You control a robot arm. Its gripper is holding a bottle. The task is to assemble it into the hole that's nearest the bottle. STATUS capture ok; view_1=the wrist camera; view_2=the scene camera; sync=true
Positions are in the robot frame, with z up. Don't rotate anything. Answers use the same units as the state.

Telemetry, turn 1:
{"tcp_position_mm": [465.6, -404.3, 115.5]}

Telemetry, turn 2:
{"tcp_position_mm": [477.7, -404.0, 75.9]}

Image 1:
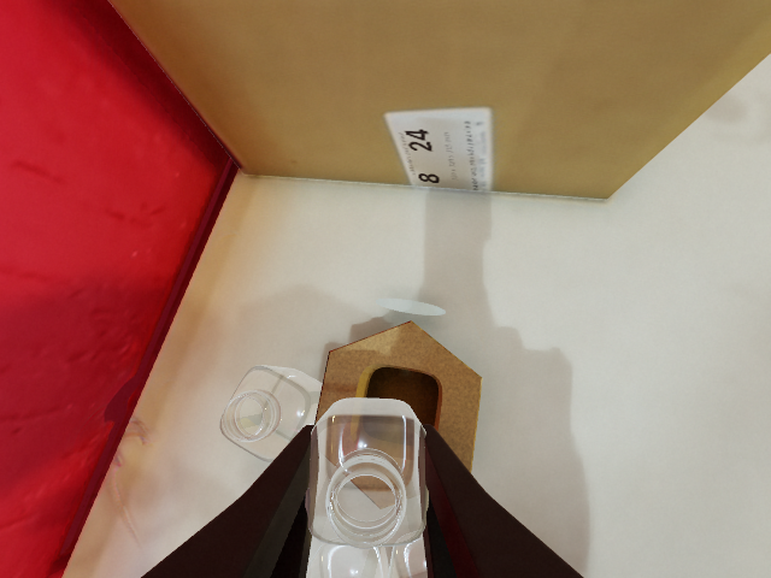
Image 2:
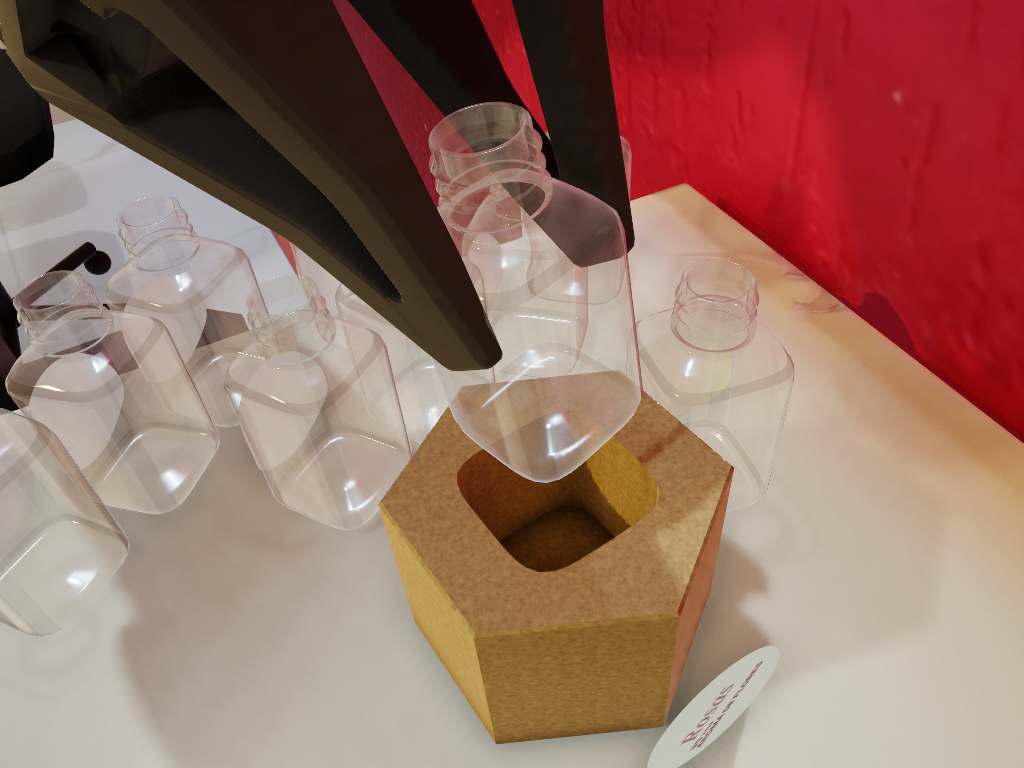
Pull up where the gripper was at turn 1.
[465.6, -404.3, 115.5]
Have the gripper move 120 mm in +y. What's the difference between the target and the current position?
[0.0, 120.0, 0.0]
